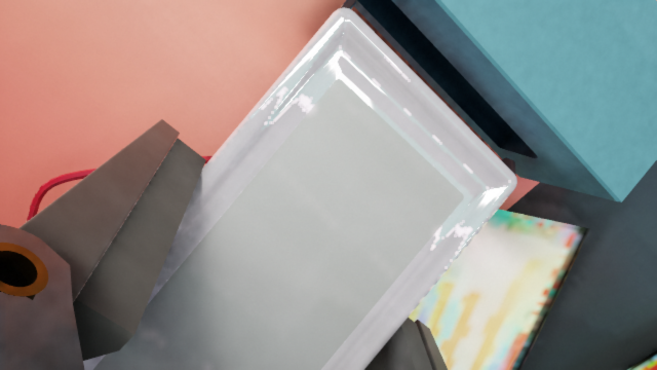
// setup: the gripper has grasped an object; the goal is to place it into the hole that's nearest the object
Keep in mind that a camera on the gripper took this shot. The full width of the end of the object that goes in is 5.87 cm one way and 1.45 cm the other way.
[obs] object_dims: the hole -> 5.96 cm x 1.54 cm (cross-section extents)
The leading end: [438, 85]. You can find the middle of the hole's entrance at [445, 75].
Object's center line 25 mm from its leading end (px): [368, 169]
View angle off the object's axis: 74°
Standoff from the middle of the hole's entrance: 0.4 cm
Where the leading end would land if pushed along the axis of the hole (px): [450, 71]
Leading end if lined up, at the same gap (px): [433, 89]
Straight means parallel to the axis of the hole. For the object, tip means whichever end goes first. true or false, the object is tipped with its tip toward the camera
true
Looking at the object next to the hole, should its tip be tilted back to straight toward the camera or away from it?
Its tip should be tilted back away from the camera.
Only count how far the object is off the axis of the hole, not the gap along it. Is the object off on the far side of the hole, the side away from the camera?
No
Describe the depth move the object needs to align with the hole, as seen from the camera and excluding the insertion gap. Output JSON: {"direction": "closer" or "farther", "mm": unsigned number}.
{"direction": "farther", "mm": 4}
